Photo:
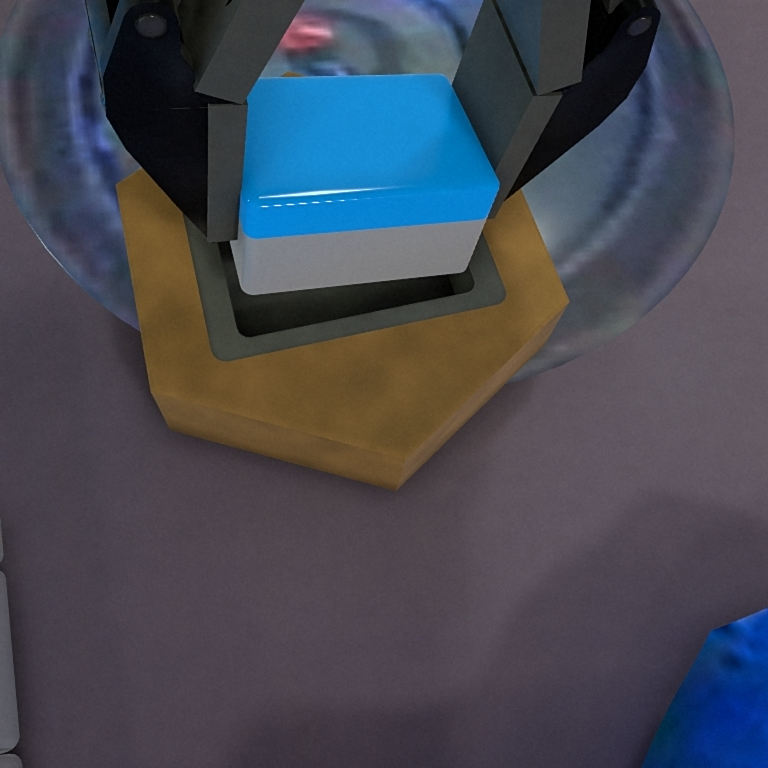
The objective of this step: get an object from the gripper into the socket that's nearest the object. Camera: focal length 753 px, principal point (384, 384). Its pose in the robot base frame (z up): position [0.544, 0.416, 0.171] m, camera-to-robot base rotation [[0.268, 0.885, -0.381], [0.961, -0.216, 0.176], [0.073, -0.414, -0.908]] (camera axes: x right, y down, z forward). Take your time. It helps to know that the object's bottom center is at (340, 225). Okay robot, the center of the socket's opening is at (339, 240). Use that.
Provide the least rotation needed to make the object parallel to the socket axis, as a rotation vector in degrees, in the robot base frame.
[8, 6, 0]
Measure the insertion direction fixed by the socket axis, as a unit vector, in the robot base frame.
[0.00, 0.00, -1.00]
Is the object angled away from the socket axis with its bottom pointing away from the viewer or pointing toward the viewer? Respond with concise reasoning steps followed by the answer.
If it were straight, the object would be seen about 36° from end-on
It's seen about 45° from end-on
Its rear end leans 45 - 36 = 9° away from the viewer, so its bottom points toward the viewer
Final answer: Toward
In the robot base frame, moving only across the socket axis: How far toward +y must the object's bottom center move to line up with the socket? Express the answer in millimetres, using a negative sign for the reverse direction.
0.0
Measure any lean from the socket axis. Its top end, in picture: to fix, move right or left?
left
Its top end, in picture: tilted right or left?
right
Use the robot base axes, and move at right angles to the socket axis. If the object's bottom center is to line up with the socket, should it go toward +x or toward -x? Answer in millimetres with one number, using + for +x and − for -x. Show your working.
Move to the right ≈ 0.1 mm, along [0.27, 0.96, 0.00]
Move away from the viewer ≈ -0.3 mm, along [-0.96, 0.27, 0.00]
x: 0.1 × 0.27 + -0.3 × -0.96 = 0.3 mm
Final answer: 0.3
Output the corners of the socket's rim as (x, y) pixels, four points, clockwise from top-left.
(206, 192), (426, 155), (477, 290), (239, 339)
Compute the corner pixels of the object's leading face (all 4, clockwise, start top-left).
(213, 176), (420, 163), (468, 275), (242, 299)
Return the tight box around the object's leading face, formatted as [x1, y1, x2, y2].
[213, 163, 468, 299]
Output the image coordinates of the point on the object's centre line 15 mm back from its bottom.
(349, 175)
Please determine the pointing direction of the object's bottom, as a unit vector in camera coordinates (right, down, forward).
[-0.18, 0.53, 0.83]
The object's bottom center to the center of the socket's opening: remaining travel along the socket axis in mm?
5.6 mm
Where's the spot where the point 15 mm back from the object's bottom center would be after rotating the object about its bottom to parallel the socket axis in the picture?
(341, 182)
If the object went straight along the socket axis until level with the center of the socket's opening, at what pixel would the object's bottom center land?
(339, 239)
